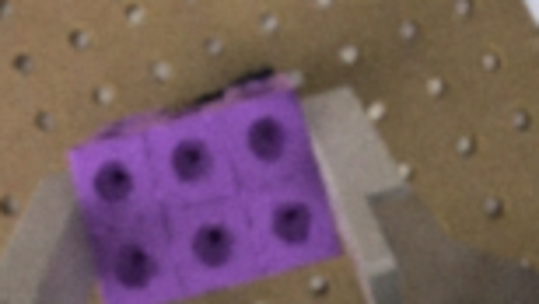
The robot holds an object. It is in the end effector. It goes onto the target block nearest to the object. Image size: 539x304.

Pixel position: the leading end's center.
(212, 162)

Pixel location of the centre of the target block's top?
(222, 155)

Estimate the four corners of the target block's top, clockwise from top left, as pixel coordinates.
(122, 135), (271, 64), (323, 175), (171, 249)

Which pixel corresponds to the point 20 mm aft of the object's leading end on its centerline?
(208, 179)

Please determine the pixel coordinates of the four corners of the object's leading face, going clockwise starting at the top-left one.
(105, 123), (285, 72), (322, 202), (138, 253)

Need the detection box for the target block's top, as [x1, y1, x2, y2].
[122, 64, 323, 249]

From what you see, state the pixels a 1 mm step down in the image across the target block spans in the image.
3.1

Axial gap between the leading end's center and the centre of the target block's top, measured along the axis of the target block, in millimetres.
Hard to tell from nearly end-on: about 1 to 22 mm. A side view would settle it.

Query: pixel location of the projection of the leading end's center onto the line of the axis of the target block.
(221, 163)

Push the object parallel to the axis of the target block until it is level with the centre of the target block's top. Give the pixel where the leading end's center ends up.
(214, 154)

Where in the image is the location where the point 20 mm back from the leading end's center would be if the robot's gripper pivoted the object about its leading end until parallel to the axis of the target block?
(209, 176)

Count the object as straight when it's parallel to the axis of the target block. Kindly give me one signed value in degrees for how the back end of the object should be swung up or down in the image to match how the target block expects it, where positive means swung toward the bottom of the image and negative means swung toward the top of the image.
-3°

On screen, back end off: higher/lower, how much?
Lower, 3°

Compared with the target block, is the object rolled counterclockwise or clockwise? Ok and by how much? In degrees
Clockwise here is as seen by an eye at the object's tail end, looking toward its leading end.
10 degrees clockwise

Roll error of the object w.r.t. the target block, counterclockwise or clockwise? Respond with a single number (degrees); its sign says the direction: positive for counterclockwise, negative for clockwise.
-10
